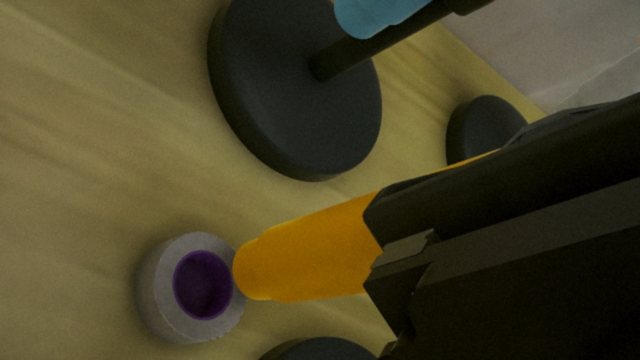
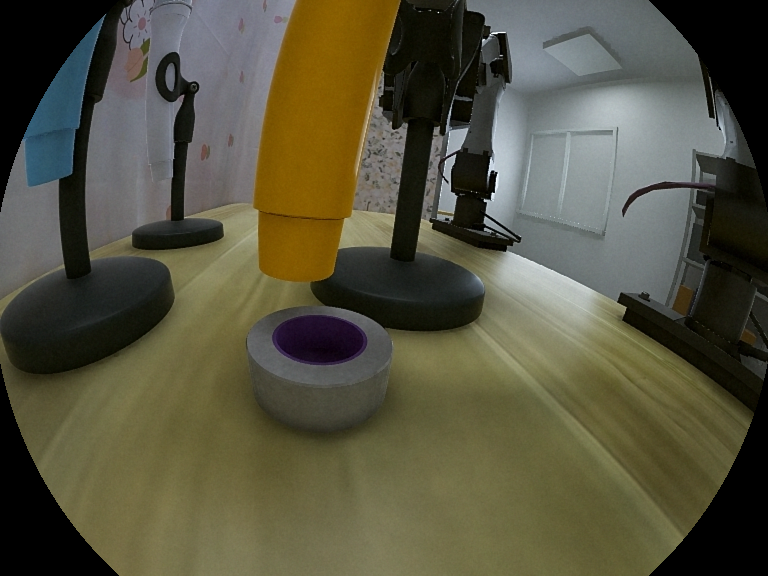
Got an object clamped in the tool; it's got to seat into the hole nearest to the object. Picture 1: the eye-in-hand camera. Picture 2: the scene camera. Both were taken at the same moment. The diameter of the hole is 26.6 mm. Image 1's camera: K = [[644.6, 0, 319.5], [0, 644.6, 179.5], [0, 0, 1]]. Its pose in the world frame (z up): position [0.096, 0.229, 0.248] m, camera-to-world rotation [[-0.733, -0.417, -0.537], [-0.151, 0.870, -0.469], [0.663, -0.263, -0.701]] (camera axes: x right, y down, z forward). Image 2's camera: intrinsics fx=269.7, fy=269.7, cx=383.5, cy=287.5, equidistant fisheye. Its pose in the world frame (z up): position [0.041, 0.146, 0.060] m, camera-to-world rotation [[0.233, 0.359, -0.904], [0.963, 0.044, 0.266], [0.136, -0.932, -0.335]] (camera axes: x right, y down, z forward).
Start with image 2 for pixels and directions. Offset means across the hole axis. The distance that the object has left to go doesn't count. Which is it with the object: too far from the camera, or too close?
Too far from the camera, 13.2 mm.
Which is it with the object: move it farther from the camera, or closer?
Move it closer to the camera, 13.2 mm.
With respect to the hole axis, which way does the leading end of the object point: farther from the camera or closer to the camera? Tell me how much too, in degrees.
Farther, 1°
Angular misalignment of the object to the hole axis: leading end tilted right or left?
Left
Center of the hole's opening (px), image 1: (203, 284)
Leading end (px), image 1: (256, 270)
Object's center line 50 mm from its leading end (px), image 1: (337, 251)
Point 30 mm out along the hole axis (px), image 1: (246, 273)
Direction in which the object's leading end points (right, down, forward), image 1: [-0.64, 0.24, 0.73]
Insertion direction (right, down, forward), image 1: [-0.66, 0.26, 0.70]
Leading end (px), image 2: (296, 268)
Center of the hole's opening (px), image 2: (319, 336)
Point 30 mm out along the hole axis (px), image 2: (325, 236)
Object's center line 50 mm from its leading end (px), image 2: (318, 110)
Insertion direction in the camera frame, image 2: [-0.14, 0.93, 0.34]
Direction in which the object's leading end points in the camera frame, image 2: [-0.18, 0.92, 0.34]
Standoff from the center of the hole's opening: 16.7 mm
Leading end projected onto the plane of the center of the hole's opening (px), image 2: (295, 315)
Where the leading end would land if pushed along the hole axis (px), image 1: (233, 276)
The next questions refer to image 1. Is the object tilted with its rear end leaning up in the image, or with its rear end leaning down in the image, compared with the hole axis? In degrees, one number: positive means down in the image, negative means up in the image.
1
